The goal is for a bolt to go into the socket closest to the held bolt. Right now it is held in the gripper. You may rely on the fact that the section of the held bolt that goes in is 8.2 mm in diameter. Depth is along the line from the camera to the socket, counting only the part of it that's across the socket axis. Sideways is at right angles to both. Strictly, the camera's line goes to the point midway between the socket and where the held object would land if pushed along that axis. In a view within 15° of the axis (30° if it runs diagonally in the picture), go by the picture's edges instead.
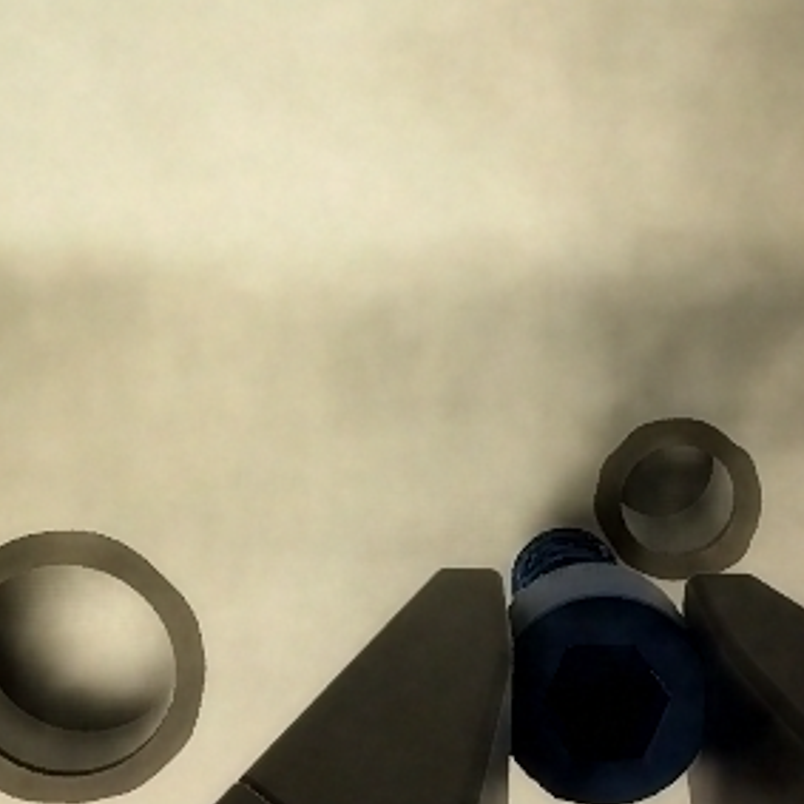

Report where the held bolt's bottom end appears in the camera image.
(564, 579)
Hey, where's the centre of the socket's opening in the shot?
(678, 501)
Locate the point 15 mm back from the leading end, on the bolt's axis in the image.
(583, 637)
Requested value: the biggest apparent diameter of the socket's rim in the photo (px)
115
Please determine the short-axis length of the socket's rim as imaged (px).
111
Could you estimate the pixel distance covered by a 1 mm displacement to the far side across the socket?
12.7
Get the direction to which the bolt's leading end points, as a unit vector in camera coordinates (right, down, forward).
[0.01, -0.02, 1.00]
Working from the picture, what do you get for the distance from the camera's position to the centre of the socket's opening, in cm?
13.3 cm
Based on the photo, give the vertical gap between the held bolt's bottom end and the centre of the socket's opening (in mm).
2.3
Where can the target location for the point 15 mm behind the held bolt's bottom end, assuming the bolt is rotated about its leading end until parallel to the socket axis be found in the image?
(585, 658)
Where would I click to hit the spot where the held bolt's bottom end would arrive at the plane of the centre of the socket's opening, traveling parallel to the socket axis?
(561, 569)
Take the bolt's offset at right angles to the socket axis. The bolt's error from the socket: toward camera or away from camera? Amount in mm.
Away from camera, 1.8 mm.
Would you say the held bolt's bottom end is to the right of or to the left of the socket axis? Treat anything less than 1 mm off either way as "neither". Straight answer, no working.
Left
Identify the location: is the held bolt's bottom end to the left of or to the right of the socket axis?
Left
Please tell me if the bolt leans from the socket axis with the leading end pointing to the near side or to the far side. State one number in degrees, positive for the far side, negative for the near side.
5
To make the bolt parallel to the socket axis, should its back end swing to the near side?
No
